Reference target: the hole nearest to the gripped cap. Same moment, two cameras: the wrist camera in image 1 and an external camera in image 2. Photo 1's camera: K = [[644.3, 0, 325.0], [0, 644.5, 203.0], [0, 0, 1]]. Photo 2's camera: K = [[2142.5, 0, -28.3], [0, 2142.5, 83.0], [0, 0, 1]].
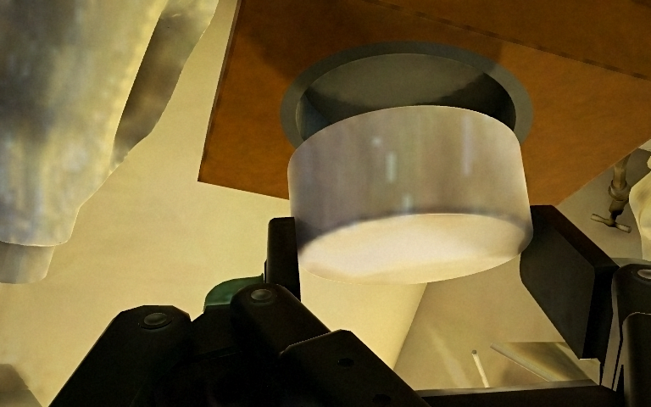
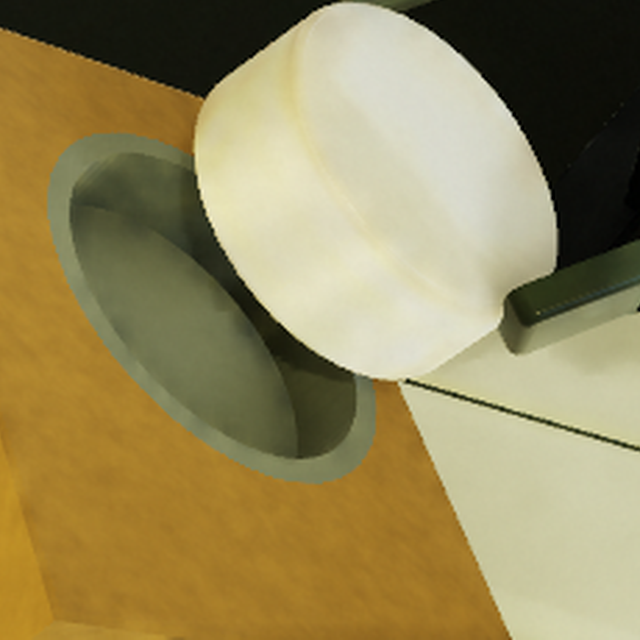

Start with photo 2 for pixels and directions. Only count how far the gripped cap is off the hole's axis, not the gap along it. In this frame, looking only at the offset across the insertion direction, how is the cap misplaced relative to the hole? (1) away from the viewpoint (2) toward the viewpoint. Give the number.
1

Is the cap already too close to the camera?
No

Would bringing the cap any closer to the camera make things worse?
No

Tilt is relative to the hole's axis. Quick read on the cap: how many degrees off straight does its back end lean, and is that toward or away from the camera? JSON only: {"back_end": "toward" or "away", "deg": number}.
{"back_end": "toward", "deg": 8}

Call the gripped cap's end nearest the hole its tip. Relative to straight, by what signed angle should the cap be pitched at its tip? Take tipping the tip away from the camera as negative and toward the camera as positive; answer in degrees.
+8°

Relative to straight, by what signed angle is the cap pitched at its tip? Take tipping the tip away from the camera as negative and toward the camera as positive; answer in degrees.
-8°

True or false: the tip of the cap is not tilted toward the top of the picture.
False

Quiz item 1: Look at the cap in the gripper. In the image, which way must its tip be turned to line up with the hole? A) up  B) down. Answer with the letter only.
B

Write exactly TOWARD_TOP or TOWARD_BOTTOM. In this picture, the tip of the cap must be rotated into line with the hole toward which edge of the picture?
TOWARD_BOTTOM
